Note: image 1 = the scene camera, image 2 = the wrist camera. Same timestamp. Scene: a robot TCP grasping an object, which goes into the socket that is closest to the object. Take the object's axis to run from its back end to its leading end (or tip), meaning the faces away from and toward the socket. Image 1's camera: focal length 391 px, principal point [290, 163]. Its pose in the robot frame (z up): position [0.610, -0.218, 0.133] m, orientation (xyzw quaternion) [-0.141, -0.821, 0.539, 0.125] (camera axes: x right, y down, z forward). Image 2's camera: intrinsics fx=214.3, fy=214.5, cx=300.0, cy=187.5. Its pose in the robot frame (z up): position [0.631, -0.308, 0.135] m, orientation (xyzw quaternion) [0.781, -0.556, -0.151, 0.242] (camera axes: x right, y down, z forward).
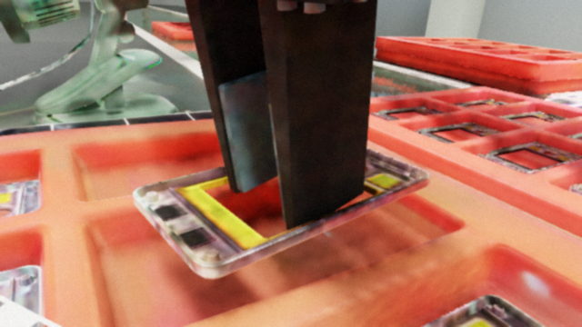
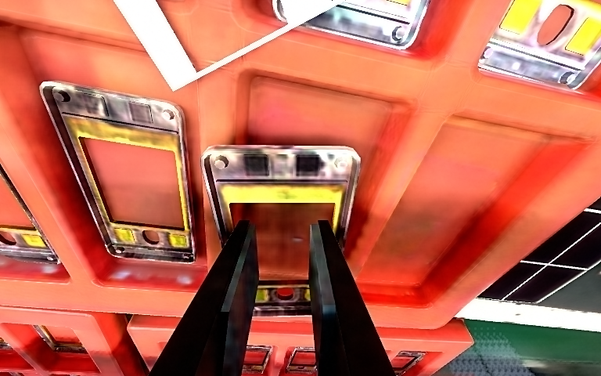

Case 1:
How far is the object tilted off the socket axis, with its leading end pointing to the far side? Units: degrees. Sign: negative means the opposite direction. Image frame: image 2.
0

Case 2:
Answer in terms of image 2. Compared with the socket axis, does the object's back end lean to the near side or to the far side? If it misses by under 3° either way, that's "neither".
neither

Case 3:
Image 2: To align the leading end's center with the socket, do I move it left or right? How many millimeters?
Right, 6.1 mm

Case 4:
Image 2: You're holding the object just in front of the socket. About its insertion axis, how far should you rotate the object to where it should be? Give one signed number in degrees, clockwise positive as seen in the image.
+9°

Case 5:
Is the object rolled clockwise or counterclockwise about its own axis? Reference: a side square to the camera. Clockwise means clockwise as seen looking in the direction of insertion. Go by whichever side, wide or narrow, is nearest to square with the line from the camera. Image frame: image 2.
Counterclockwise
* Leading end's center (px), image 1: [295, 193]
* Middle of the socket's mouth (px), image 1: [281, 222]
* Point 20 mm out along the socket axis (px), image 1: [284, 173]
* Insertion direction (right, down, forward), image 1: [-0.05, 0.92, 0.39]
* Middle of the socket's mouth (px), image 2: [297, 225]
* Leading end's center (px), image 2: [284, 249]
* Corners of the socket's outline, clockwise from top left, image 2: [232, 64], [419, 102], [328, 300], [230, 293]
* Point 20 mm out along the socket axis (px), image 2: [299, 258]
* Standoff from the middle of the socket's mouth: 14.7 mm
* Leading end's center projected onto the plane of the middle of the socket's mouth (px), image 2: [285, 225]
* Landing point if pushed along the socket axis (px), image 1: [292, 229]

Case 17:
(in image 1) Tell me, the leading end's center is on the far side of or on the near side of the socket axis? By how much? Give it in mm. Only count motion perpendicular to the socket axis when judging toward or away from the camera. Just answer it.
Near side, 4.6 mm

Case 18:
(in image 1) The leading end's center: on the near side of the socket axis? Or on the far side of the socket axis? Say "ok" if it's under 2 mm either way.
Near side
